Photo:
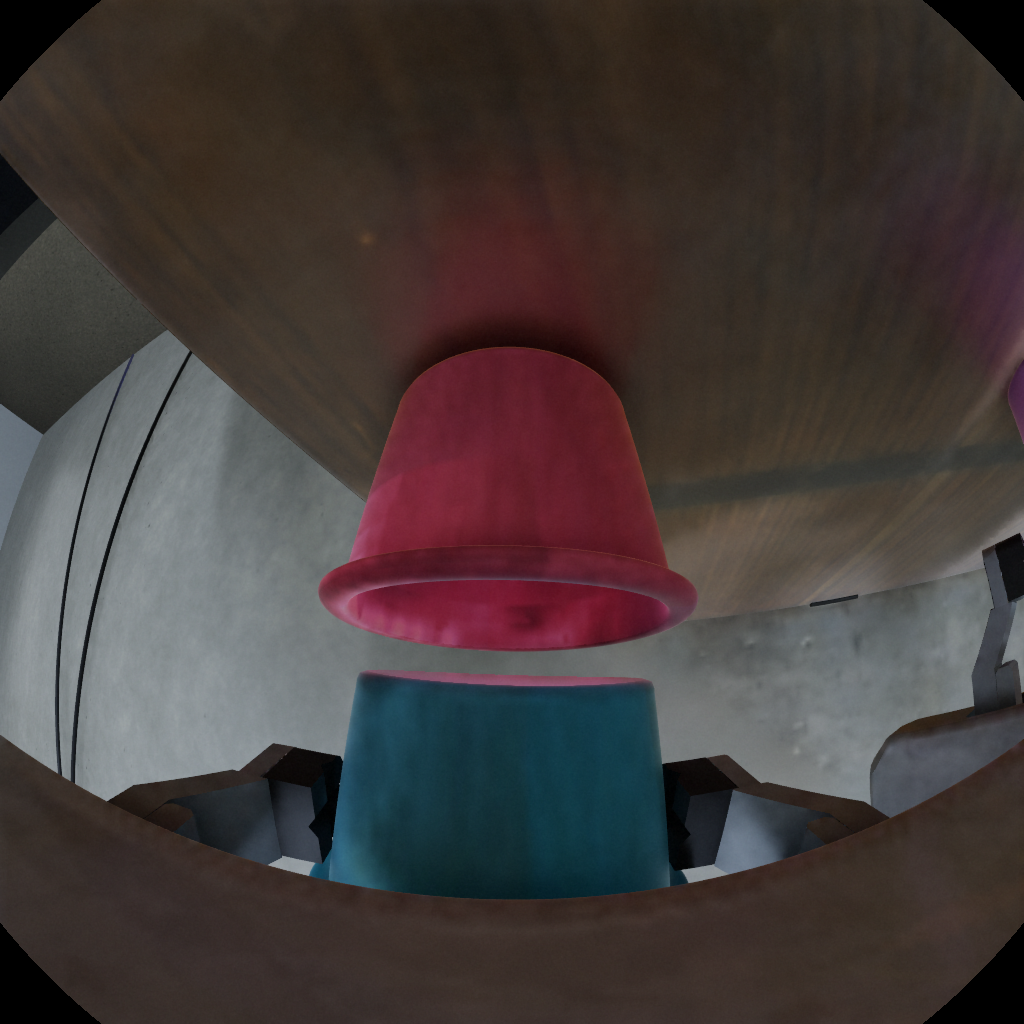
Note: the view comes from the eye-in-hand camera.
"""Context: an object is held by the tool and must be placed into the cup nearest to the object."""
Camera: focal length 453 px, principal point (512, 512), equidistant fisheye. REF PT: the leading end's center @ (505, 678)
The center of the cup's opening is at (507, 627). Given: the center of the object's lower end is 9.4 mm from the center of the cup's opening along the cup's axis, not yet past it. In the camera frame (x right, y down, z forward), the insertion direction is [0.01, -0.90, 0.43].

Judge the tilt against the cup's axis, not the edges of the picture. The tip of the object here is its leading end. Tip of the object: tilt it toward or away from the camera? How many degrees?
Away, 7°
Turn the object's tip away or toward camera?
away
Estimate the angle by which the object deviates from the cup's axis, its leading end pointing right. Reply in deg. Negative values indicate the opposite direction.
1
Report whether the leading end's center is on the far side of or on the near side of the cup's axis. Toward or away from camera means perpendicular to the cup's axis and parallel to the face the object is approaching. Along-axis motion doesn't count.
far side
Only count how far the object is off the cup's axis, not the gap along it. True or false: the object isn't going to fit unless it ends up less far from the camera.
True
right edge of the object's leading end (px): (646, 677)
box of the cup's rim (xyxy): [345, 581, 668, 649]
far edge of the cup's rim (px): (506, 649)
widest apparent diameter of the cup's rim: 323 px
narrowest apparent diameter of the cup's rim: 68 px
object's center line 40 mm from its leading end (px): (499, 865)
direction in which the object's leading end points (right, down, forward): [0.03, -0.94, 0.33]
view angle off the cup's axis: 79 degrees
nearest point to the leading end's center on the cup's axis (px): (506, 676)
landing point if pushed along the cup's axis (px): (506, 631)
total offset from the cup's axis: 4.7 mm
